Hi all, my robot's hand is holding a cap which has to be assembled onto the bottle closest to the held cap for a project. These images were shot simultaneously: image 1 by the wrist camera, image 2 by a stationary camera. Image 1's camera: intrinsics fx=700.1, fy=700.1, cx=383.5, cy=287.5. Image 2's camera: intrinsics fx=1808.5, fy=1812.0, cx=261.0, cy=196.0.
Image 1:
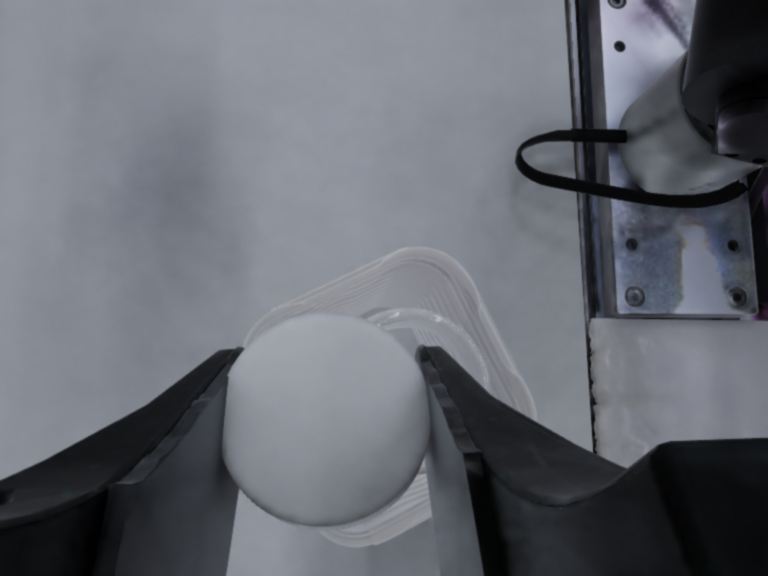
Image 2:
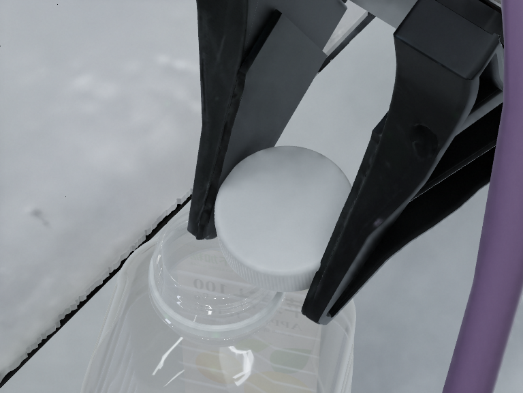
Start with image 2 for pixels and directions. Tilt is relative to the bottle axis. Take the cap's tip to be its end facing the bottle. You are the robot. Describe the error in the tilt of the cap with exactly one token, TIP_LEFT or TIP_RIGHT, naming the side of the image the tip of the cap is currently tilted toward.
TIP_RIGHT

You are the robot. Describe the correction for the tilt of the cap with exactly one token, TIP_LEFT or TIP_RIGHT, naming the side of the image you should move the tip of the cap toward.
TIP_LEFT

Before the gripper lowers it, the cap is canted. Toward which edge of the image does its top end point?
Left

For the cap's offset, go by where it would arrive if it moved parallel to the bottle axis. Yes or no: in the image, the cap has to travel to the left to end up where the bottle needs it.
Yes

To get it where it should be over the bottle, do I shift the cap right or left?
left

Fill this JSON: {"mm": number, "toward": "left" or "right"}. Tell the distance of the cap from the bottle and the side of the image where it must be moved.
{"mm": 20.1, "toward": "left"}

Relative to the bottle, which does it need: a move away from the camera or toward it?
away

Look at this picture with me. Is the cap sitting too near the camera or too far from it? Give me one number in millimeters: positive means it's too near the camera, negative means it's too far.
+7.3 mm

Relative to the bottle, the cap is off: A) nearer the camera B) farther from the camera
A

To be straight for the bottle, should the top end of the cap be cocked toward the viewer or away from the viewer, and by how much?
Away from the viewer, 12°

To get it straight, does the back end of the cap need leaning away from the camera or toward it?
Away from the camera
